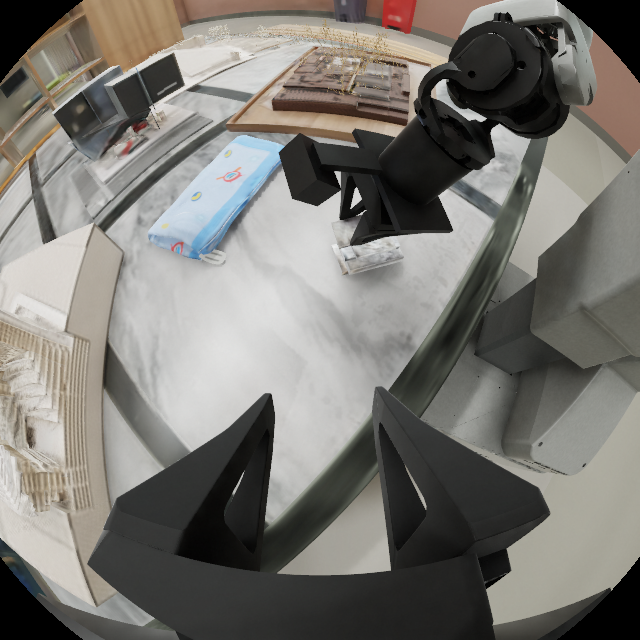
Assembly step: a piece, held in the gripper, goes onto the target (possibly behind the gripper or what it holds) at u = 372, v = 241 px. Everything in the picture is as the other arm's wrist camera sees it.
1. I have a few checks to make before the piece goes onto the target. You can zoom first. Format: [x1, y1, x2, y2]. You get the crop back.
[290, 170, 440, 320]
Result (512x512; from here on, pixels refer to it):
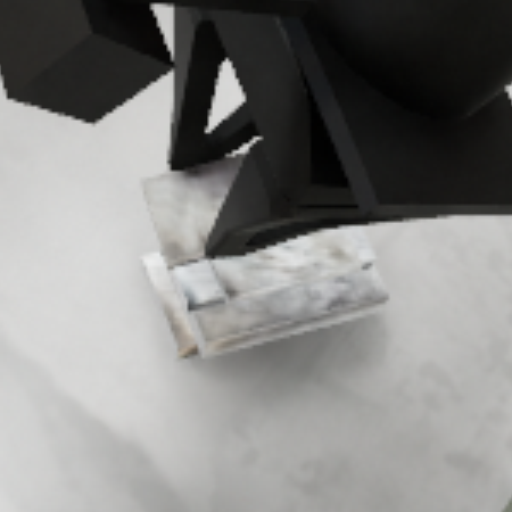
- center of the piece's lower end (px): [211, 214]
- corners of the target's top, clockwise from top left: [196, 225], [328, 195], [363, 265], [228, 298]
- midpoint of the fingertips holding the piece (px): [204, 209]
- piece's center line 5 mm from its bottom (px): [210, 208]
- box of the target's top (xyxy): [196, 195, 363, 298]
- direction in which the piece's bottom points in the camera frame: [0.12, 0.07, 0.99]
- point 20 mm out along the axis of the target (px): [288, 211]
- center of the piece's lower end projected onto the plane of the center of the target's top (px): [205, 258]
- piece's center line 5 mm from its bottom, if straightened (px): [212, 205]

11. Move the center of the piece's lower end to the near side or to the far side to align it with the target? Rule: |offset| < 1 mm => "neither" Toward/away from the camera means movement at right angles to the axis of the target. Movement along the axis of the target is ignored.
far side

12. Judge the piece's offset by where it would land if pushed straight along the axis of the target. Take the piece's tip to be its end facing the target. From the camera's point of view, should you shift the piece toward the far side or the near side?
The far side

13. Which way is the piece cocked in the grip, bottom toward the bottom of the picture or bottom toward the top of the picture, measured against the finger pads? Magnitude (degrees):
Can't tell exactly from this view: probably between 24° up and 10° down. I'd look again from closer, or from another side.

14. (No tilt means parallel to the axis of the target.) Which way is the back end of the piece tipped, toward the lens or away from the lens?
Toward the lens

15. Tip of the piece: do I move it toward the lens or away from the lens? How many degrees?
Toward the lens, 15°
